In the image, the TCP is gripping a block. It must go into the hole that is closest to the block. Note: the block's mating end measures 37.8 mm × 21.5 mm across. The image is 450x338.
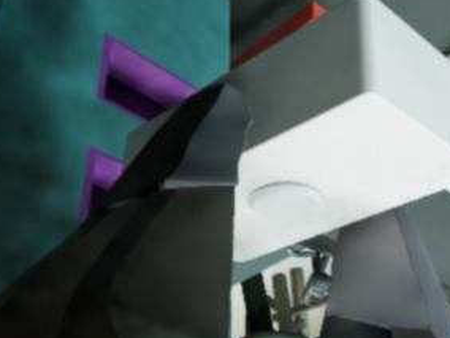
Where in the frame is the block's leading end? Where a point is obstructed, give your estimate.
[181, 201]
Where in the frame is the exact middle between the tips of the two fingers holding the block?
[299, 143]
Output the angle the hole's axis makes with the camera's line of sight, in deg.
46°
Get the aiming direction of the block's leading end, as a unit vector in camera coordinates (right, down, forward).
[-0.71, 0.33, 0.62]
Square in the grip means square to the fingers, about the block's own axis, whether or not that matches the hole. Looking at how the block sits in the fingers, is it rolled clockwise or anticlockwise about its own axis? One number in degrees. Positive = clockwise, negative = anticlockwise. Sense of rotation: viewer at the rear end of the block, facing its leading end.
-7
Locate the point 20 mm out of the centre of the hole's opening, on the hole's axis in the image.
[200, 186]
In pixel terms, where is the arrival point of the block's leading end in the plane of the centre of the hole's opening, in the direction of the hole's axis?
[133, 229]
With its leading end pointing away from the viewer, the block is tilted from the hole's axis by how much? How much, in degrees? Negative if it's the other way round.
5
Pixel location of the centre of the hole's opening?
[151, 214]
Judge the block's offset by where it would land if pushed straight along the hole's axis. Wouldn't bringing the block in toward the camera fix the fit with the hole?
No
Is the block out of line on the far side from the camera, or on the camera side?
On the camera side, 8 mm.
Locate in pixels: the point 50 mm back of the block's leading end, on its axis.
[340, 128]
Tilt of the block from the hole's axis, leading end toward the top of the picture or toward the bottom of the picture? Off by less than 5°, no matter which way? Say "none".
none
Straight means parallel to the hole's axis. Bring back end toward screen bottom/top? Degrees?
Toward screen top, 3°
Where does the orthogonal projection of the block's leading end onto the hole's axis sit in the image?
[198, 187]
